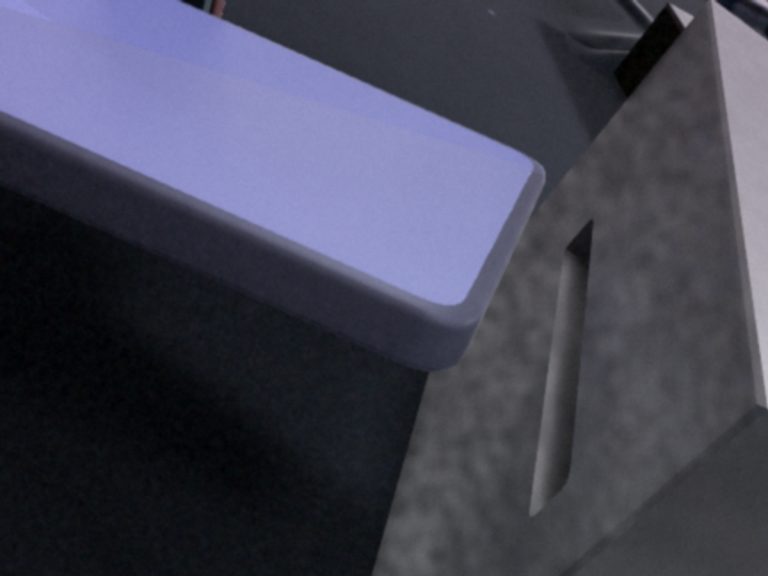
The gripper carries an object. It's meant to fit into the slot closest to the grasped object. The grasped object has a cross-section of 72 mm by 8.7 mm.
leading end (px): (511, 255)
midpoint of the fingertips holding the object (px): (23, 121)
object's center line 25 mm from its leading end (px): (358, 187)
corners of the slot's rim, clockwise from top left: (594, 214), (569, 482), (528, 521), (564, 249)
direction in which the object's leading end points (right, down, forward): [0.91, 0.41, -0.01]
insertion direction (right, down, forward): [0.83, 0.51, 0.22]
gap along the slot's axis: 17.5 mm
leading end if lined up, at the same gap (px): (476, 287)
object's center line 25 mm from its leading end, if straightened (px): (368, 163)
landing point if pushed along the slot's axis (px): (605, 316)

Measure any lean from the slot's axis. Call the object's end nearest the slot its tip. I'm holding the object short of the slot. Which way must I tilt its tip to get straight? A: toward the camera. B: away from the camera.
B

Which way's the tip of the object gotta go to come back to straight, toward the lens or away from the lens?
Away

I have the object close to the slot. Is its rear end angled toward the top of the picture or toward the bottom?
Bottom

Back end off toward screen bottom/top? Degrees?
Toward screen bottom, 8°

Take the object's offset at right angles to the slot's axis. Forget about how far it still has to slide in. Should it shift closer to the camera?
No

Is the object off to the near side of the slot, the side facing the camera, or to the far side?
near

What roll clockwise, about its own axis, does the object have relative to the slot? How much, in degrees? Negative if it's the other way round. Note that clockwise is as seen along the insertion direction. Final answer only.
-7
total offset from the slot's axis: 11.5 mm
